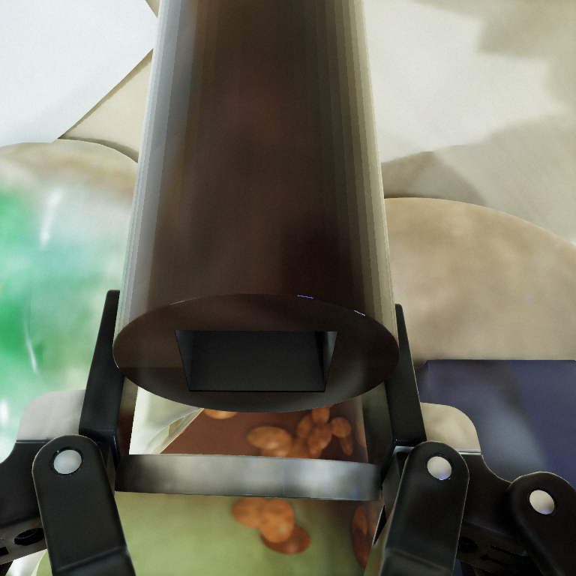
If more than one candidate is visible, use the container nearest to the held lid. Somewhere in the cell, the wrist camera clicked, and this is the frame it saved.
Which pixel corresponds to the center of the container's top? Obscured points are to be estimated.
(257,364)
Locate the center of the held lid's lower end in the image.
(249,462)
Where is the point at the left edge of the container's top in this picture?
(112,362)
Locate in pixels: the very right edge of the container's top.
(398,366)
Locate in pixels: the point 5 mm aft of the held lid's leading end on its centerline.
(248,486)
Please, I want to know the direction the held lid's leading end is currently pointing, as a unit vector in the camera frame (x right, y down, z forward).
[0.03, -0.96, 0.29]
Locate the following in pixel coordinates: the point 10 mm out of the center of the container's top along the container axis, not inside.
(256,414)
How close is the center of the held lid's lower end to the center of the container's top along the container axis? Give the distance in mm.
11.3 mm
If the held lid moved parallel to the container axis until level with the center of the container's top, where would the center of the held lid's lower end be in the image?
(250,412)
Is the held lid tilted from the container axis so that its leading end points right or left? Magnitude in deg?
Right, 2°
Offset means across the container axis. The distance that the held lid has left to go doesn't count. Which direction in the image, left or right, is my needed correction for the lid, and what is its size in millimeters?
Right, 1.1 mm
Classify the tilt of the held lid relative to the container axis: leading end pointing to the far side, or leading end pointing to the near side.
Near side
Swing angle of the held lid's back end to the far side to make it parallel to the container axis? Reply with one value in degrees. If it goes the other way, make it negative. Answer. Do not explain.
-14
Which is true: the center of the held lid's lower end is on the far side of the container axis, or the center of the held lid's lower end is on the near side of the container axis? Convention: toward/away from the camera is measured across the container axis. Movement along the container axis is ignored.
Far side
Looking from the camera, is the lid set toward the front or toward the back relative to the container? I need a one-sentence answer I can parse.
It is set toward the back.
